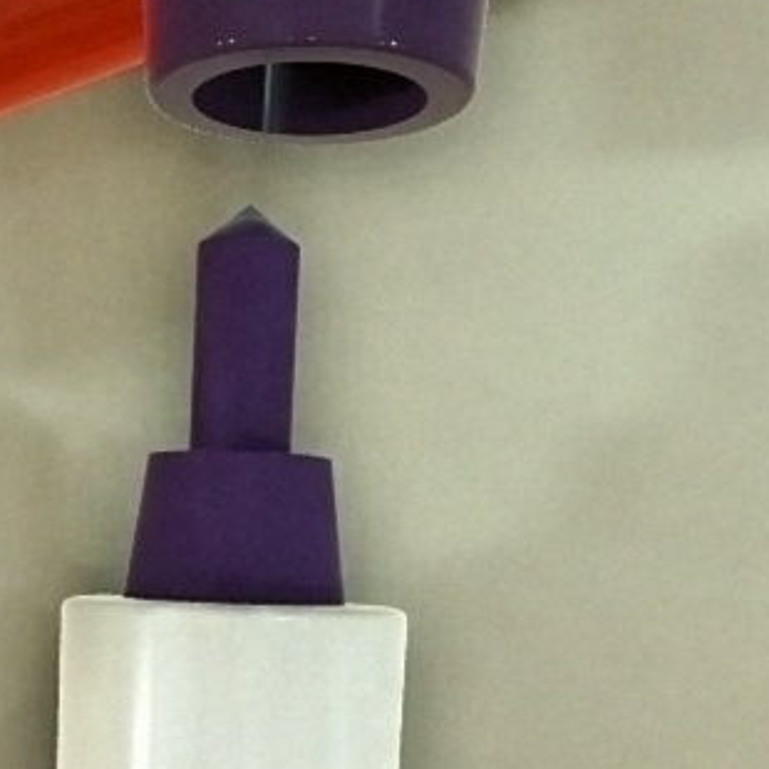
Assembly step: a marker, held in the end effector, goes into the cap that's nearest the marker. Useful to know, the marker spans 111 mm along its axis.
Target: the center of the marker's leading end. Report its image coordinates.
[250, 204]
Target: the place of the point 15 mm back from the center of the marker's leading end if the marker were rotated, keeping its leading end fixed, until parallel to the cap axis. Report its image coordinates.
[237, 519]
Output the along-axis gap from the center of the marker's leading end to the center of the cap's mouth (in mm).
4.9 mm
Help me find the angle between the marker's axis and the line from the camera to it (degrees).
76°
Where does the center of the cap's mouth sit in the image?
[309, 101]
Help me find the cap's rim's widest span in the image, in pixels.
237 px
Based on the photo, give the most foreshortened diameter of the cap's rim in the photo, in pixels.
75 px
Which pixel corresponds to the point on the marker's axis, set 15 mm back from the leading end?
[237, 519]
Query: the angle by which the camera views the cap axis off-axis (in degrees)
73°
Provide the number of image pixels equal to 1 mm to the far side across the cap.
6.6
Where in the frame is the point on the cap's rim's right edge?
[428, 102]
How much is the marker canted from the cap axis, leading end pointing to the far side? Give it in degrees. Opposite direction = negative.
0
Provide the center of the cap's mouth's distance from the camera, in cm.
7.5 cm
